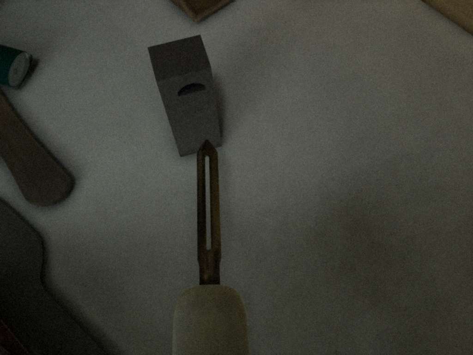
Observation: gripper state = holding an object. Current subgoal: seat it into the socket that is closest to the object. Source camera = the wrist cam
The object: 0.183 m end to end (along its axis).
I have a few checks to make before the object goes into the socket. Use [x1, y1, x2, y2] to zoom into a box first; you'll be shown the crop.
[120, 20, 300, 200]
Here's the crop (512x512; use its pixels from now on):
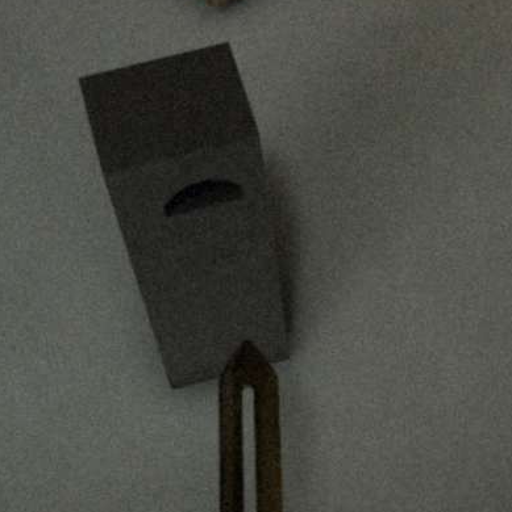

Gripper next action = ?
Tilt the object's tail end 13° right and 2° to the far side, pivoting on its leading end. Then push it straight in.
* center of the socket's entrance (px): (202,194)
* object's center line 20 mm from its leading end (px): (248,446)
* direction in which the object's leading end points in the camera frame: [-0.05, -0.89, 0.46]
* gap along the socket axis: 31.3 mm
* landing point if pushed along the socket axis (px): (203,195)
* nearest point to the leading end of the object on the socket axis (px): (245,339)
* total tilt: 13°
